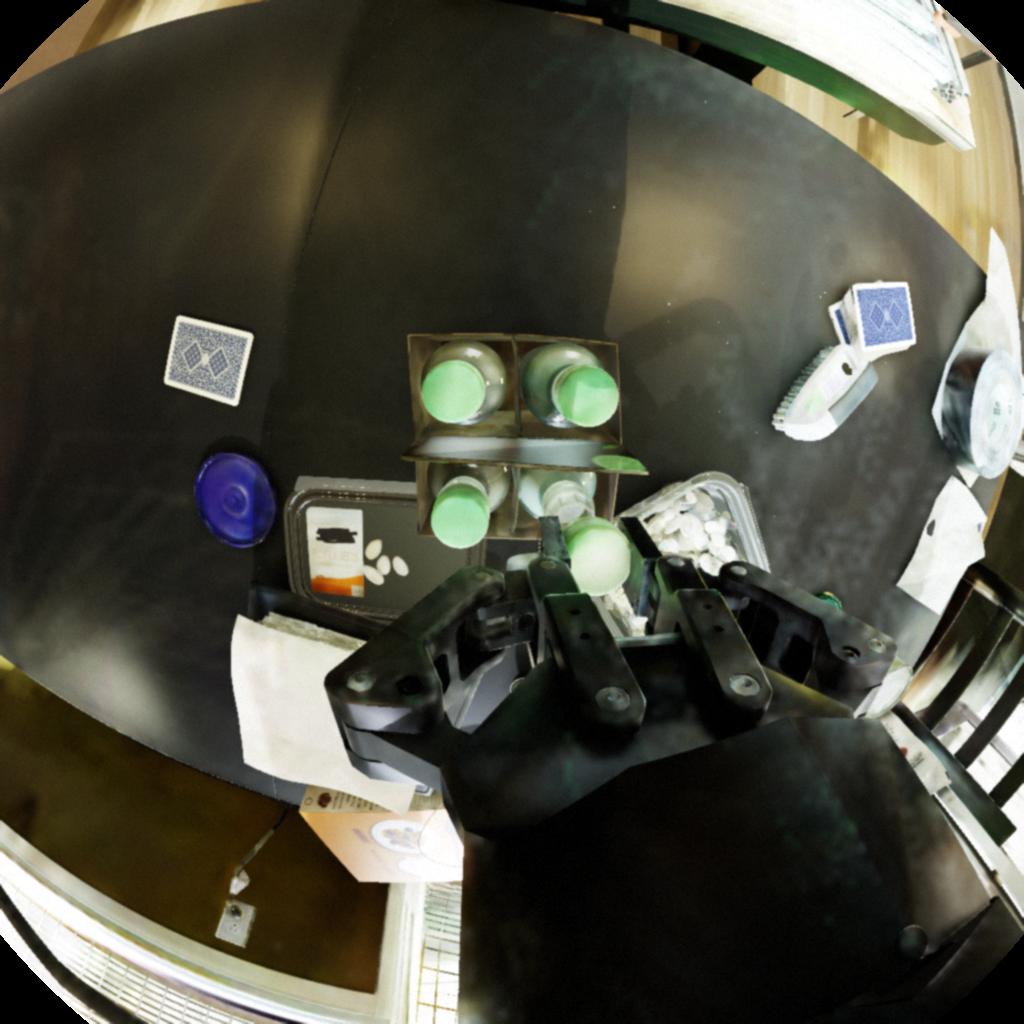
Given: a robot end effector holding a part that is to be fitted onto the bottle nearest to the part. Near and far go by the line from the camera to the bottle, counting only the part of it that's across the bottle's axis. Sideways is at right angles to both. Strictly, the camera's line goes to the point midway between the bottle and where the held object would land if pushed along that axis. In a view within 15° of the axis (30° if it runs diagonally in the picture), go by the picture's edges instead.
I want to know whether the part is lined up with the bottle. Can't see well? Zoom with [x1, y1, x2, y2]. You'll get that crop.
[480, 450, 650, 620]
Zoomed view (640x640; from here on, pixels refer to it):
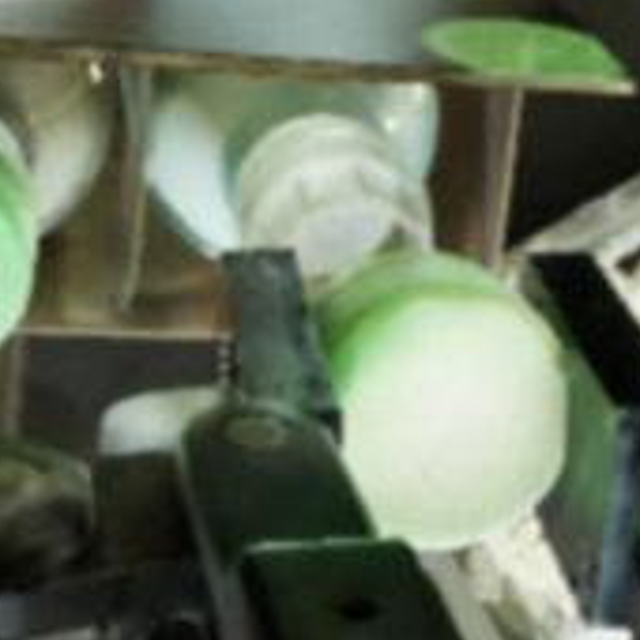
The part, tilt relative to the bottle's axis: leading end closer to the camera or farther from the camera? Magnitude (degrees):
Farther, 10°
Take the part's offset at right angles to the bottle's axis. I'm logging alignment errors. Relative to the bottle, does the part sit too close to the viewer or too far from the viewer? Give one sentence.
It sits too close to the viewer.
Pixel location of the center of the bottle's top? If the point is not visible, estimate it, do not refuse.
(356, 278)
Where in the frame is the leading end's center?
(408, 374)
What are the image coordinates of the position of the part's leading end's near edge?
(355, 262)
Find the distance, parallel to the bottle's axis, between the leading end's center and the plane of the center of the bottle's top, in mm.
34.5 mm
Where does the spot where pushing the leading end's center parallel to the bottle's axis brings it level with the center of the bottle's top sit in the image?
(352, 254)
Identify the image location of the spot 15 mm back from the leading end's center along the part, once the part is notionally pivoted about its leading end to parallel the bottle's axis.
(439, 441)
